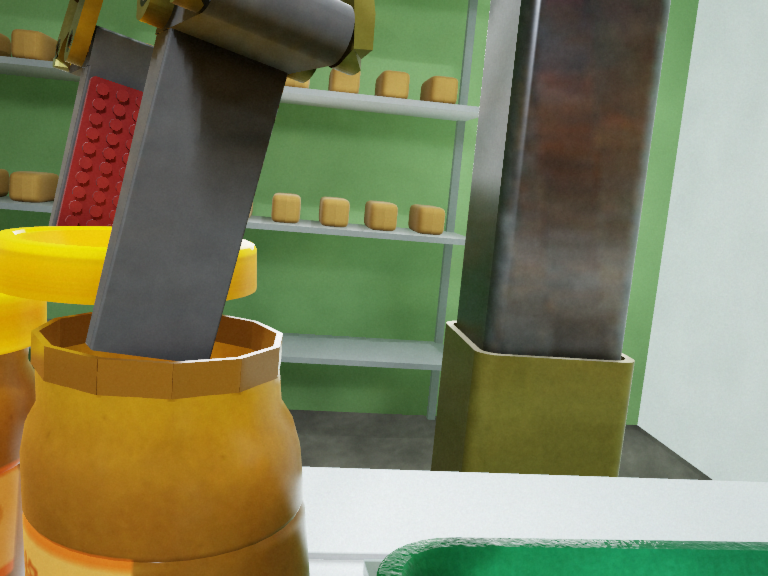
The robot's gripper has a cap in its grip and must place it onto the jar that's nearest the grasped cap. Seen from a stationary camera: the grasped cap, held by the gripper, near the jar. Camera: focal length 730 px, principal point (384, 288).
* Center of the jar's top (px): (164, 331)
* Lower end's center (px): (129, 283)
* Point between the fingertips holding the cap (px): (108, 326)
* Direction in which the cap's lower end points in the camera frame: [-0.07, 0.99, 0.14]
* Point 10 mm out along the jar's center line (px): (166, 286)
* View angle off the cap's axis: 81°
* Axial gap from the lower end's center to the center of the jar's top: 7.8 mm
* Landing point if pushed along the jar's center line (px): (128, 315)

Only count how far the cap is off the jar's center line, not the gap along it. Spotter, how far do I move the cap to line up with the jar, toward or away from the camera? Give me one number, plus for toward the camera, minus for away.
+16.4 mm

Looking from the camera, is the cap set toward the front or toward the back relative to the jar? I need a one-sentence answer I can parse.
It is set toward the back.

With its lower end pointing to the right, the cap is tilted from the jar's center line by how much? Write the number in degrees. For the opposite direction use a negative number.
+1

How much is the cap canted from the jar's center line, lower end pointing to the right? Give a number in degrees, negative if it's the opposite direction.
+1

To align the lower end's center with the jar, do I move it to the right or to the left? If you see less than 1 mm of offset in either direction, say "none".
Right

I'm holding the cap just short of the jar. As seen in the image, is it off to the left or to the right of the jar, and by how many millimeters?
To the left, 8.0 mm
